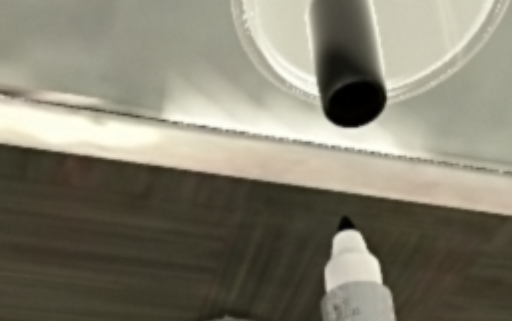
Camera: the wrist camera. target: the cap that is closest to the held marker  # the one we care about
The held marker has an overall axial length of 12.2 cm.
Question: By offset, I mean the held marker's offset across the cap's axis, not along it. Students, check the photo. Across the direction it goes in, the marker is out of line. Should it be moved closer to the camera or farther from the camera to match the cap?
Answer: Closer
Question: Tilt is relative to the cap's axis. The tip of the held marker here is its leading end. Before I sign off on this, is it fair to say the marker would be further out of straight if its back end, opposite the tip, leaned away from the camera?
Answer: Yes
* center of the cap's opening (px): (354, 103)
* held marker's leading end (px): (344, 217)
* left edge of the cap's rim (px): (327, 109)
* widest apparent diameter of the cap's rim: 56 px
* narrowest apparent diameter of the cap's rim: 42 px
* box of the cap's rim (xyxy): [327, 81, 382, 125]
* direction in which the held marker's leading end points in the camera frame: [-0.03, -0.87, 0.49]
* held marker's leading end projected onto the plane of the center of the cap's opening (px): (331, 130)
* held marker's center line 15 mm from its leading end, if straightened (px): (351, 266)
